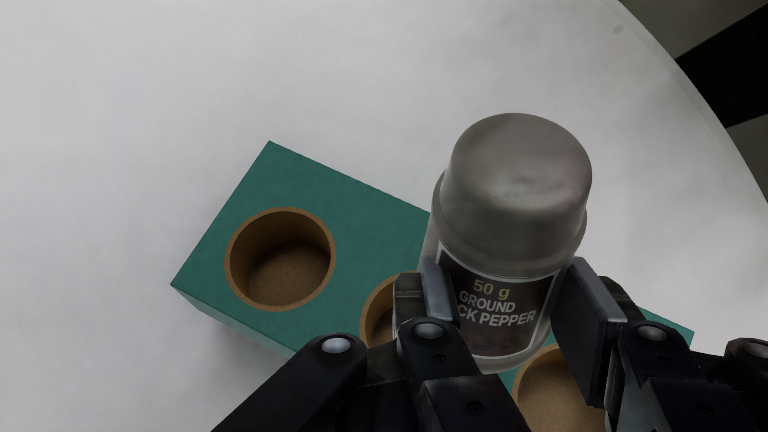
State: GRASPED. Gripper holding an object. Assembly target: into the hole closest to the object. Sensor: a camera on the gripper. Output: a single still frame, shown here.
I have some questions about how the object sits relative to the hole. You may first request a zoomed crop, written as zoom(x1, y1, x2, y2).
zoom(320, 52, 700, 432)
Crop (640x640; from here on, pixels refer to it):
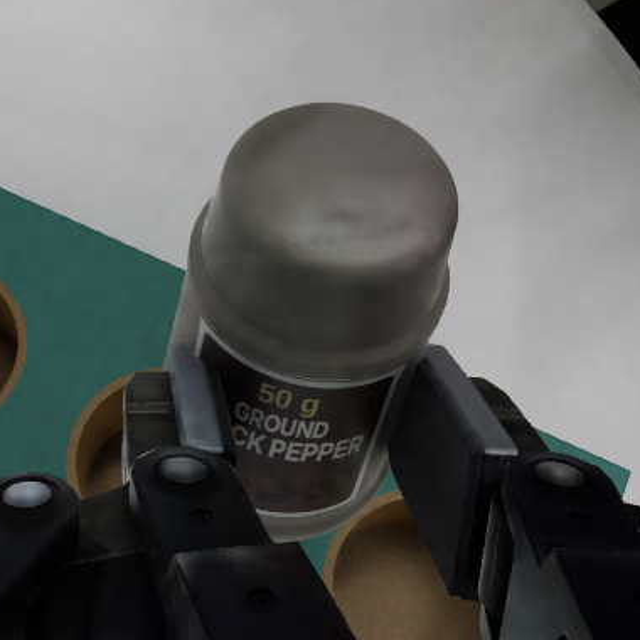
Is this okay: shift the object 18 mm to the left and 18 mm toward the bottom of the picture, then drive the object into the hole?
No. That move goes the wrong way. Tilt the object's tail end 4° to the left and 12° toward the bottom of the picture, pivoting on its leading end. Move the object 18 mm to the left and 18 mm toward the top of the picture. Then slide it straight in.
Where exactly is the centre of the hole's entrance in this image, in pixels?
[166, 462]
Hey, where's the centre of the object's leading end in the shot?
[267, 429]
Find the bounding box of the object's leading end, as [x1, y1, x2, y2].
[147, 330, 388, 543]
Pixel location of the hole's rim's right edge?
[257, 461]
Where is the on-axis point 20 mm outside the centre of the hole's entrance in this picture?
[167, 441]
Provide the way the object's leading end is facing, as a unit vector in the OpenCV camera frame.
[-0.03, 0.60, 0.80]
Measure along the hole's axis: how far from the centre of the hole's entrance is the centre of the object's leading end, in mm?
Hard to tell when looking along the axis: roughly 83 to 112 mm. A side view would settle it.
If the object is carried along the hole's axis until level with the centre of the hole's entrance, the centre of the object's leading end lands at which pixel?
[235, 527]
